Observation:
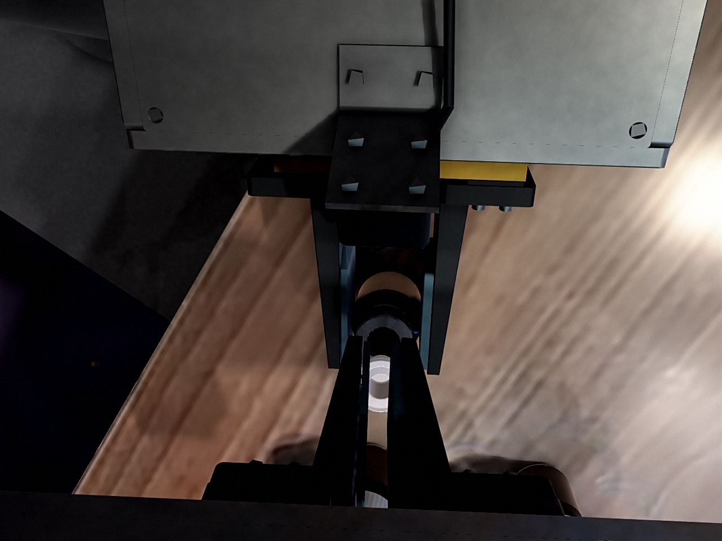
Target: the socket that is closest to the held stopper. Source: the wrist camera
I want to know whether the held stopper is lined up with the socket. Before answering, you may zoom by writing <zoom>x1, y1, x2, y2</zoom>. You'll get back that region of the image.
<zoom>330, 310, 440, 420</zoom>
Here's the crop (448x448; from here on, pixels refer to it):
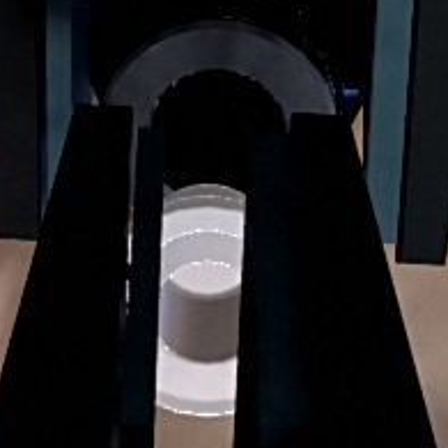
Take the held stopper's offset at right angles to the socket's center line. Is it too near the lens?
No
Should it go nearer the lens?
Yes
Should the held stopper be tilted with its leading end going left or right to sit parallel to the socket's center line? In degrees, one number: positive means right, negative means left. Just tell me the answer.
3
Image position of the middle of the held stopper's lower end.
(207, 242)
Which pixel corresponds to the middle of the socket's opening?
(217, 137)
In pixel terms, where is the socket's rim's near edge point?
(226, 73)
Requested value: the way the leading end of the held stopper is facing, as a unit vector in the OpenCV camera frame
[0.03, -0.28, 0.96]
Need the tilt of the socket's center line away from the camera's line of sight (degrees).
22 degrees
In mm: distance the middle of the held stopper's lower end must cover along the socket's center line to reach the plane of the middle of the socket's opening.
6.0 mm
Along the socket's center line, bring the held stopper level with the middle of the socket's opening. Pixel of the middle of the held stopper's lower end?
(212, 211)
